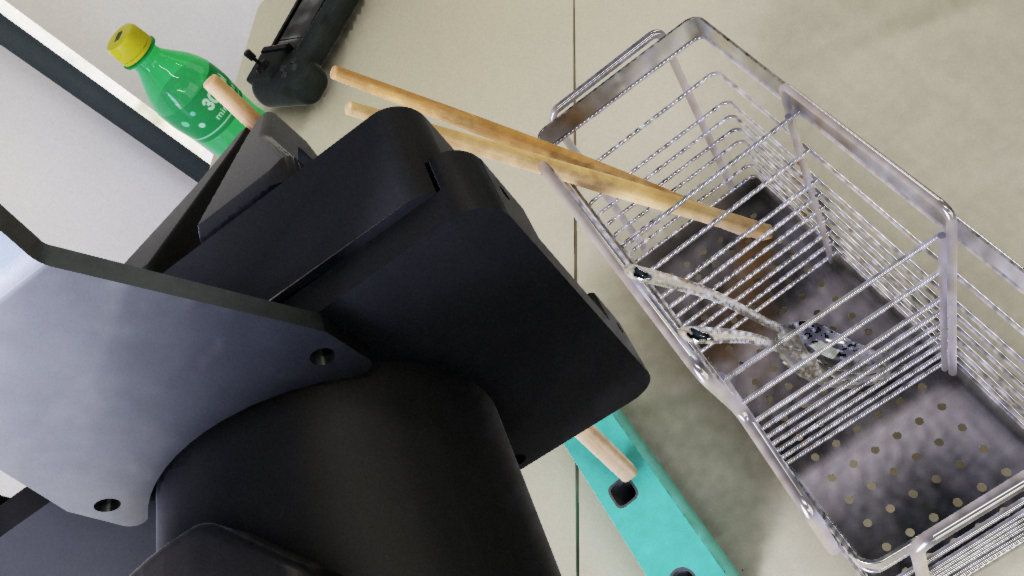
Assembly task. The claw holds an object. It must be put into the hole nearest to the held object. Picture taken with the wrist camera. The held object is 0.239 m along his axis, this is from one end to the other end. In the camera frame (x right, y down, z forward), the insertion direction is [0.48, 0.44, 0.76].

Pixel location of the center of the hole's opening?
[623, 492]
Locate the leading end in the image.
[627, 472]
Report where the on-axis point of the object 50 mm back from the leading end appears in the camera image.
[576, 424]
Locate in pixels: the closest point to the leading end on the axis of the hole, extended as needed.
[621, 491]
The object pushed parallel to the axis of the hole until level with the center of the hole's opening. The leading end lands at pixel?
[629, 473]
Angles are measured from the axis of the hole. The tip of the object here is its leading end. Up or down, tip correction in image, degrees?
Up 9°
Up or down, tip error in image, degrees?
Down 9°
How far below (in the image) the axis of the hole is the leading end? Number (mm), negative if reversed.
-8.0
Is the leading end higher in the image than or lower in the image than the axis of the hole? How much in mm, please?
Higher, 8.0 mm
